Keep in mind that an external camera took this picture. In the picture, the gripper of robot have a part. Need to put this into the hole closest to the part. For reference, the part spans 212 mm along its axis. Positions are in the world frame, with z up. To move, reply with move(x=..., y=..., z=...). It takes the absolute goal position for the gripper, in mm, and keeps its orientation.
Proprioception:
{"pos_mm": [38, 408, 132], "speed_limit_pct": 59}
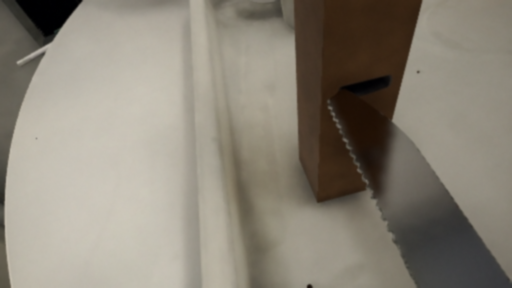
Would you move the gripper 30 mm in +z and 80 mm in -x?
move(x=-42, y=408, z=162)
